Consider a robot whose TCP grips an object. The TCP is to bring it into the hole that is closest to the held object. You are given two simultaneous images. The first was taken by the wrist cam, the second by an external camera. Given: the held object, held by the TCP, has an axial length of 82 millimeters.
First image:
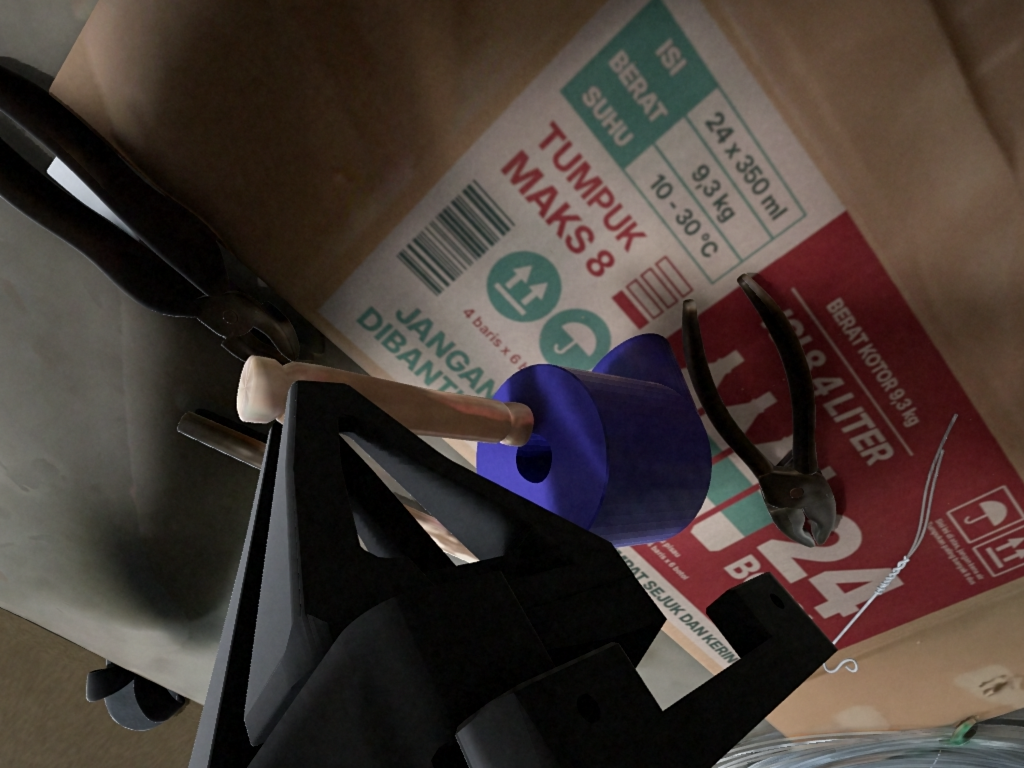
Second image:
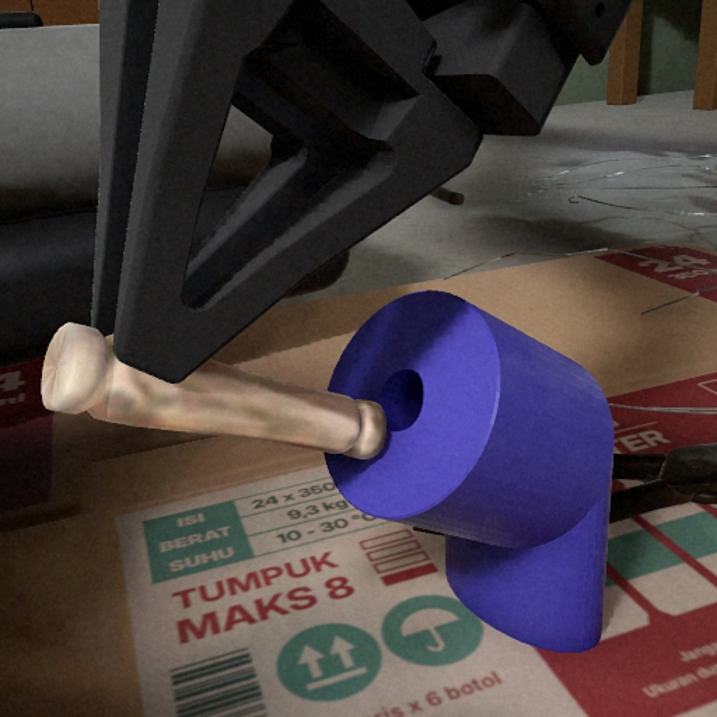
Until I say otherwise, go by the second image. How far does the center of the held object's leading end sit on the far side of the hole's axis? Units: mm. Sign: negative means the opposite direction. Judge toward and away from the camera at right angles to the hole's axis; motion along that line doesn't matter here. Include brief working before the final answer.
The second image: leading end at (368, 430), hole at (400, 400)
The first image: leading end at (519, 424), hole at (533, 458)
Let g be the gap along the axis, d the offset away from the second image's camera, and s the offset downward in the second image
s ≈ 10.1 mm
In the second image it looks 4.9 mm out along the axis: 0.71 g + 0.71 d - 0.03 s = 4.9
In the first image it looks 4.5 mm out along the axis: 0.73 g - 0.45 d + 0.51 s = 4.5
Solving: g = 2.2 mm, d = 5.1 mm
Answer: 5.1
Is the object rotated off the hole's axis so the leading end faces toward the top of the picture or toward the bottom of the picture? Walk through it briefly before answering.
Leading end at (368, 430)
50 mm back along its center line: (202, 395)
If it were straight, that would be at (208, 377)
The difference has a component of 19.6 px toward the bottom of the picture
At about 4.67 px/mm, that's 19.6 / 4.67 = 4.2 mm
Its rear end leans asin(4.2 / 50) = 5° that way, so its leading end points toward the top of the picture
Answer: up
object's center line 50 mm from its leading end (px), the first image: (373, 404)
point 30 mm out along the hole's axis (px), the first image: (455, 456)
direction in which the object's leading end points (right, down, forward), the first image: [0.79, 0.15, 0.59]
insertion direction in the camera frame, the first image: [0.75, 0.10, 0.65]
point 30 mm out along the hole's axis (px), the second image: (314, 366)
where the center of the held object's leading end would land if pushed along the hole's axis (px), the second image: (374, 432)
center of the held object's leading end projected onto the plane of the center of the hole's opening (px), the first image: (525, 425)
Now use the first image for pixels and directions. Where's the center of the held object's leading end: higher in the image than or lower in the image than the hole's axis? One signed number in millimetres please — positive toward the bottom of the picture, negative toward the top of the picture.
-10.3
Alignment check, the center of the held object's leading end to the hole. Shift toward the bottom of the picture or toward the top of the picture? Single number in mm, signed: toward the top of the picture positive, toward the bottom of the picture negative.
-10.3
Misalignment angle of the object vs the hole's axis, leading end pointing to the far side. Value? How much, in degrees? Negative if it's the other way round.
-4
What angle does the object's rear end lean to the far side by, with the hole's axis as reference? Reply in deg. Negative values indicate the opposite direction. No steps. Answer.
4
